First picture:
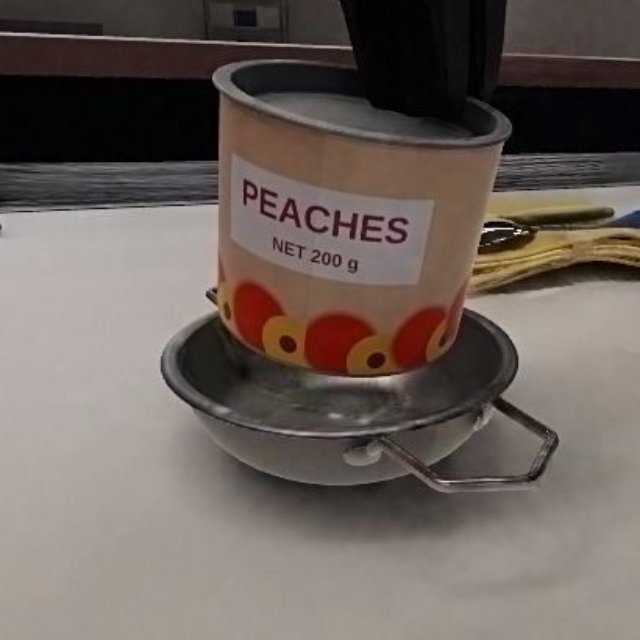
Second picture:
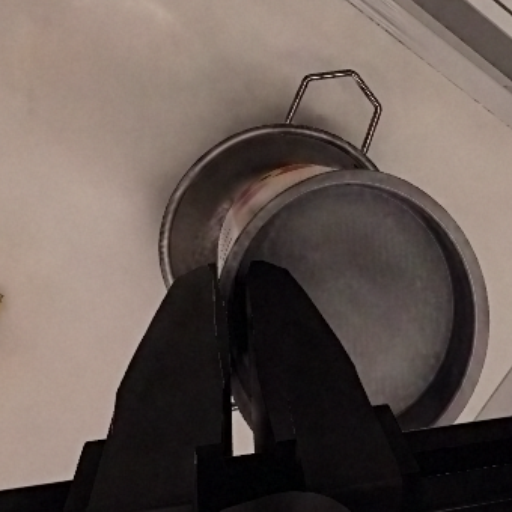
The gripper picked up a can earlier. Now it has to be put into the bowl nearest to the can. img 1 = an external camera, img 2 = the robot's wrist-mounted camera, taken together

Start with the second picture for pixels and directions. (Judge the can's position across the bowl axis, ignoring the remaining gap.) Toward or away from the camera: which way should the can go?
Away from the camera
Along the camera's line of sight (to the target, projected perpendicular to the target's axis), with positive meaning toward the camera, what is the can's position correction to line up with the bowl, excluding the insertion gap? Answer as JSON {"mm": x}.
{"mm": -1.5}
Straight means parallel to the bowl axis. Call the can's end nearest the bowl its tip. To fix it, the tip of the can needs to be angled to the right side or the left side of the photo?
It needs to be angled to the right side.
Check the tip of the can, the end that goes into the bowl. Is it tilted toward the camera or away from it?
Away from it
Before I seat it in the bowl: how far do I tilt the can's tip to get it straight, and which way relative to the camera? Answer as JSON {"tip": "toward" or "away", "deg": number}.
{"tip": "toward", "deg": 10}
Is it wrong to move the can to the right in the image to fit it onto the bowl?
Yes
